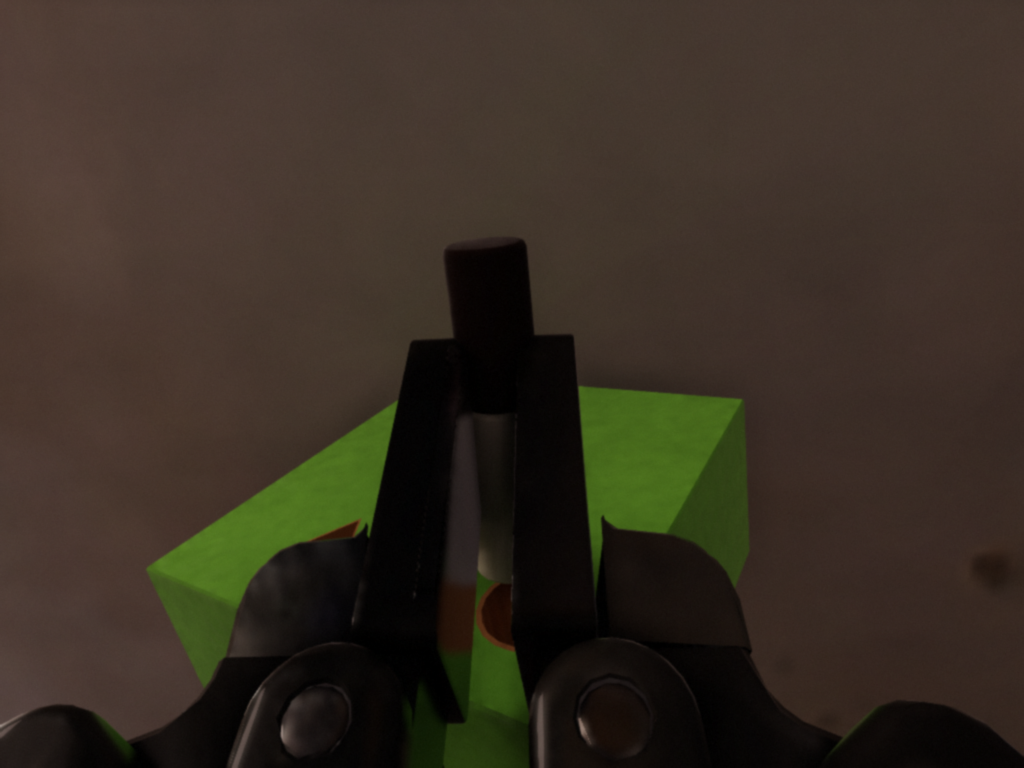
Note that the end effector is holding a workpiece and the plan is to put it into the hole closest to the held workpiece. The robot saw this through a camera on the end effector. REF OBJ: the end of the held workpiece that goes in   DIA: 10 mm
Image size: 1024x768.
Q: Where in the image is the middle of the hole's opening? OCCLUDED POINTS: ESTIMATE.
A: (534, 606)
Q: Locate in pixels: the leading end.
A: (510, 563)
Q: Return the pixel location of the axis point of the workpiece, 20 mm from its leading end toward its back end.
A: (503, 434)
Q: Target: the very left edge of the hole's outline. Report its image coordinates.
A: (481, 617)
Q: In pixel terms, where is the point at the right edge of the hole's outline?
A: (586, 594)
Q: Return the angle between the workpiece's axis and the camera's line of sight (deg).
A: 54
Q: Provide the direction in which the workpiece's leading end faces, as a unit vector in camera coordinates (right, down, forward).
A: [0.05, 0.93, 0.36]
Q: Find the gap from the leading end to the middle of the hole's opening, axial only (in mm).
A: 6.8
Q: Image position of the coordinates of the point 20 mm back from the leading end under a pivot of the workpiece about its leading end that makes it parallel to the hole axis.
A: (484, 439)
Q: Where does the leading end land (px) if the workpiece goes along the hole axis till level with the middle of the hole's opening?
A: (518, 600)
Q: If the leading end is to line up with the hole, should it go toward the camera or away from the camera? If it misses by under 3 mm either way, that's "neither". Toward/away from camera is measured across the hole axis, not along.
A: neither
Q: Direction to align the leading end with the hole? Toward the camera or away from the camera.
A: Toward
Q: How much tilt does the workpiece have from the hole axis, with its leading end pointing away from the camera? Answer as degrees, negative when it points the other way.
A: -1
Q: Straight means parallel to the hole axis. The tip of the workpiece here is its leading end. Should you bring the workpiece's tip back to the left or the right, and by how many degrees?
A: The right, 7°
